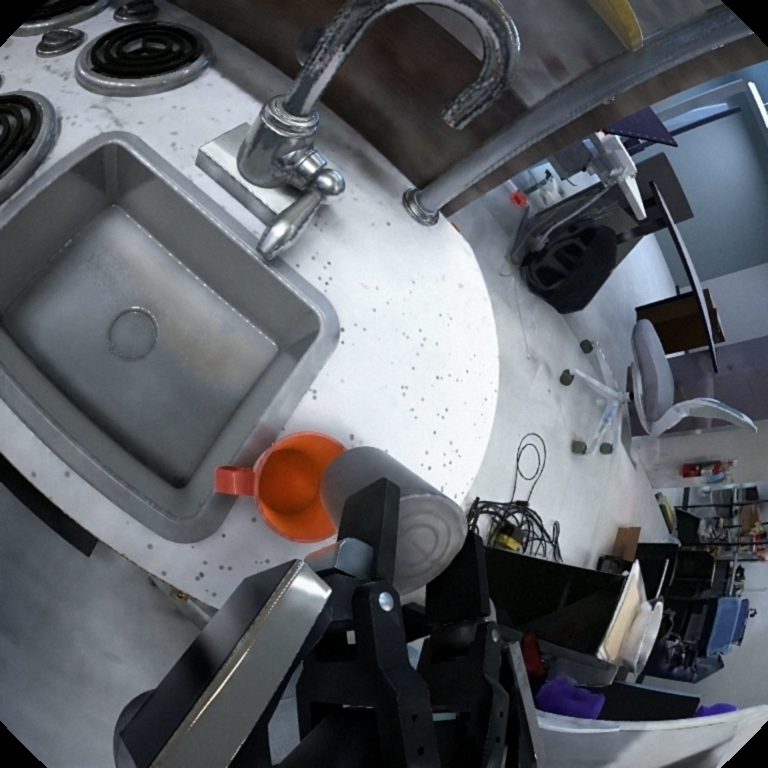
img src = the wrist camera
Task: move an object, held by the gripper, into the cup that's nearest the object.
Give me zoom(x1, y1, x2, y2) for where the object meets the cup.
zoom(220, 340, 570, 690)
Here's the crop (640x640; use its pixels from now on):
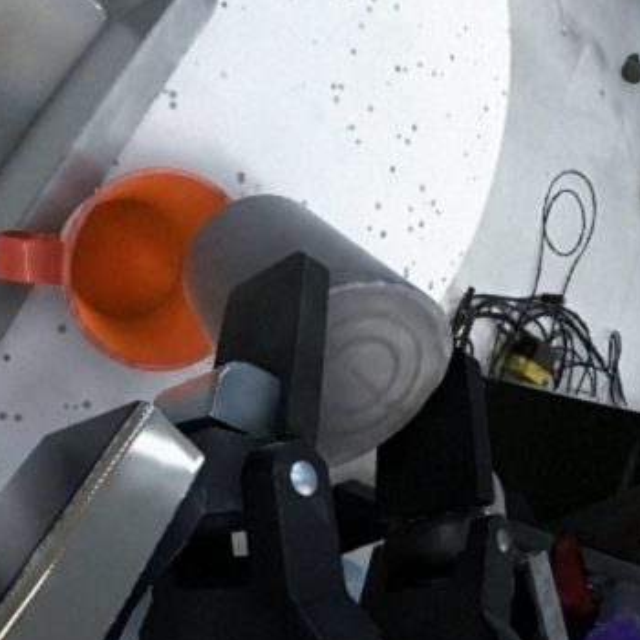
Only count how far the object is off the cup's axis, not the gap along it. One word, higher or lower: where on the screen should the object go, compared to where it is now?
lower
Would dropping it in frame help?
Yes
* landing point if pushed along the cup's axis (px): (234, 264)
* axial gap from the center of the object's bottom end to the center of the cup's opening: 13.8 mm
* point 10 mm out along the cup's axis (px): (179, 275)
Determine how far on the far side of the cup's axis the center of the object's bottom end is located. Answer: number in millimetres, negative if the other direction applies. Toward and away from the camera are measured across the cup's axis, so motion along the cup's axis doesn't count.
20.7
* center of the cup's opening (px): (165, 271)
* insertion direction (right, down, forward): [-0.55, 0.16, 0.82]
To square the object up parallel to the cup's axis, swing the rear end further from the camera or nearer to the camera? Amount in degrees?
further, 6°
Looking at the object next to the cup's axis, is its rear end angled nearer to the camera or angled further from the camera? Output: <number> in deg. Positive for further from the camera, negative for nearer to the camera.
-6
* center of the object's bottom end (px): (258, 268)
